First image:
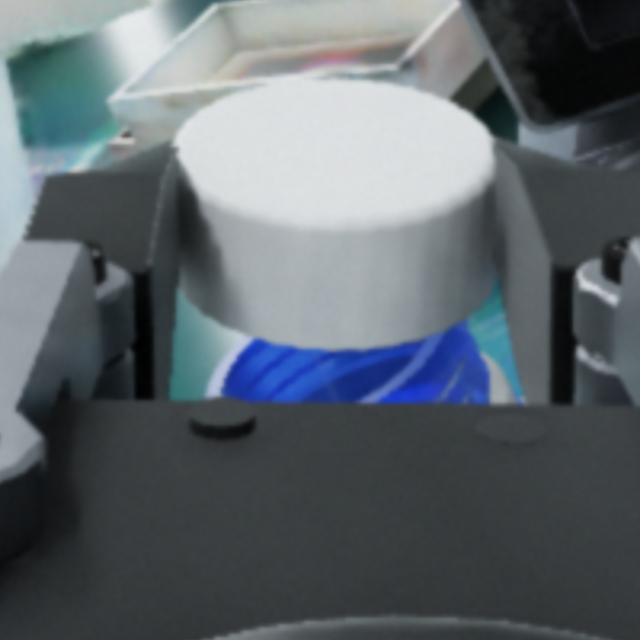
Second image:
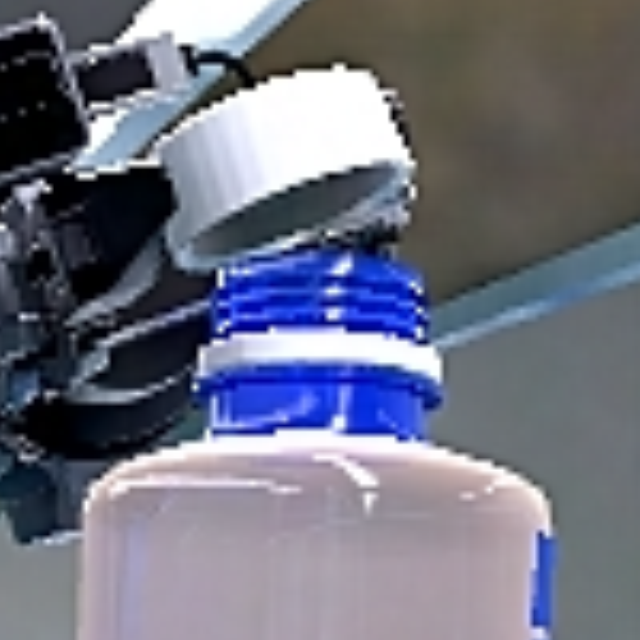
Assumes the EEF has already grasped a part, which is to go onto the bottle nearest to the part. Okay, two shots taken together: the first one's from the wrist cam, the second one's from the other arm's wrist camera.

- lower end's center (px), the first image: (334, 264)
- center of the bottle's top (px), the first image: (325, 352)
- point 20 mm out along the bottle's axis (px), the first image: (252, 205)
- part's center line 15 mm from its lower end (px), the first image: (334, 144)
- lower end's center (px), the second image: (295, 217)
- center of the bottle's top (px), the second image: (320, 279)
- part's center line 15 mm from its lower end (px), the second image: (256, 126)
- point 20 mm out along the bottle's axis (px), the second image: (323, 152)
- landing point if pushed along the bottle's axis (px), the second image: (293, 270)
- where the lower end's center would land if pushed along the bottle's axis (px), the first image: (362, 322)
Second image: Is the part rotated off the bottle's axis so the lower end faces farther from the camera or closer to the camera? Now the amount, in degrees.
farther, 4°
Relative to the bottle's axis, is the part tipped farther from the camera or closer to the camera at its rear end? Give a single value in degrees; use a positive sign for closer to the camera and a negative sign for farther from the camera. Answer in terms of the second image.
4
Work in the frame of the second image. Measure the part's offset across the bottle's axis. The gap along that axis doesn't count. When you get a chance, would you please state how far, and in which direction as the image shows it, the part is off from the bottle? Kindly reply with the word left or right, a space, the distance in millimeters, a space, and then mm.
left 4 mm
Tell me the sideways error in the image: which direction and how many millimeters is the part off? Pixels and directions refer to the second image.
Left, 4 mm
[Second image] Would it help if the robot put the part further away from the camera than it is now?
Yes
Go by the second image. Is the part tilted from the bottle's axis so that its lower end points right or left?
right
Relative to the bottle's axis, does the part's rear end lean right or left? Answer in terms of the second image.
left
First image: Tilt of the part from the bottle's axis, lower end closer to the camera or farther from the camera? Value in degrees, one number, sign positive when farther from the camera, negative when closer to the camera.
7
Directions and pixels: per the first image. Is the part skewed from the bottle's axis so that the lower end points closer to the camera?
no
